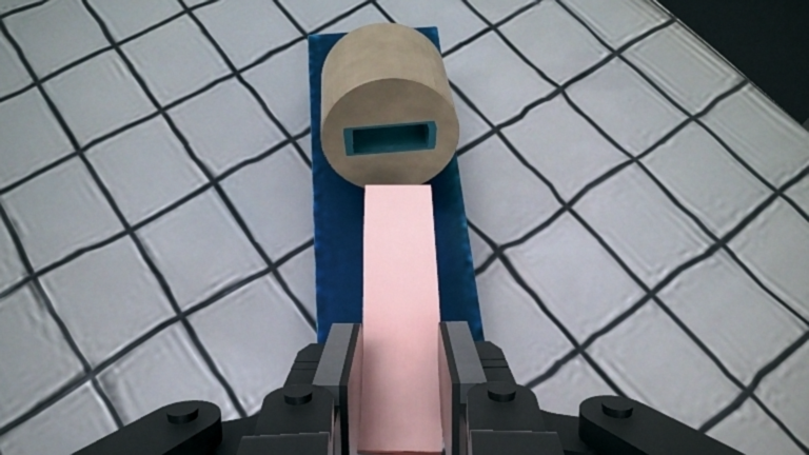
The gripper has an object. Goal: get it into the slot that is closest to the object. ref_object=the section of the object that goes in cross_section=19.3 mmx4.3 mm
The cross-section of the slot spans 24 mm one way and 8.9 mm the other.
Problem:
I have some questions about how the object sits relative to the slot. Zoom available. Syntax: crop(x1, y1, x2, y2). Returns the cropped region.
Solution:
crop(170, 30, 530, 390)
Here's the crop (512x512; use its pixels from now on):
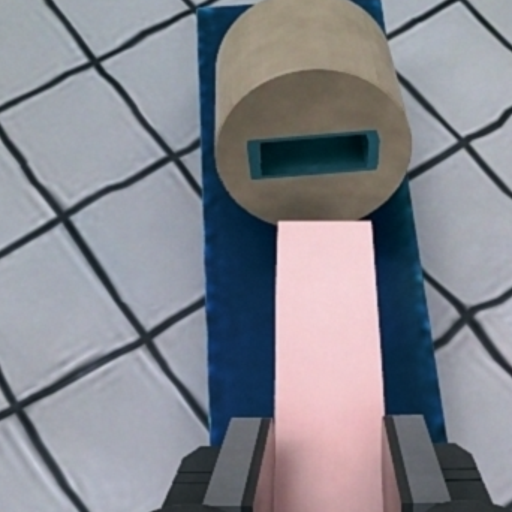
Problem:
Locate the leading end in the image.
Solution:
(325, 225)
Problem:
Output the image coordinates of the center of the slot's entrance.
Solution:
(314, 155)
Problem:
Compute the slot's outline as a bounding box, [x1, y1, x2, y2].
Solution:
[257, 133, 369, 175]
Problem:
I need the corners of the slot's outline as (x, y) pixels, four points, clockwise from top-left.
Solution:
(257, 142), (368, 133), (369, 167), (261, 175)
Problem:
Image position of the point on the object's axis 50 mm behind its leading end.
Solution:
(328, 462)
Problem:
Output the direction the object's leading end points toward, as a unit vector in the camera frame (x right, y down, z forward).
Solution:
[-0.01, -0.86, 0.51]
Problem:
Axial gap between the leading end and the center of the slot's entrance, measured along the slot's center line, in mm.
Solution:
21.3 mm
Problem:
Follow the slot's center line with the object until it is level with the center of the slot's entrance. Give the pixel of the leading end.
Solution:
(317, 163)
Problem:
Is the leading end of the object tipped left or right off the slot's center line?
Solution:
right
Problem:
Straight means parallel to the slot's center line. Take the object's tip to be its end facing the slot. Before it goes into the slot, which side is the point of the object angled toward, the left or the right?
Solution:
It's angled toward the right.
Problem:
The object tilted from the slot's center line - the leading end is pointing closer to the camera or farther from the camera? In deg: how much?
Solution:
closer, 16°
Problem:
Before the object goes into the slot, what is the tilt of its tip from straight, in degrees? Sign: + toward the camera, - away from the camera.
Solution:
+16°
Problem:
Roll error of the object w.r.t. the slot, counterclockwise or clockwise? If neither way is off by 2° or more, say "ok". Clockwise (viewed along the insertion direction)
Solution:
ok
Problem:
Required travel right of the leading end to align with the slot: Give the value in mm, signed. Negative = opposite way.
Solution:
-0.5
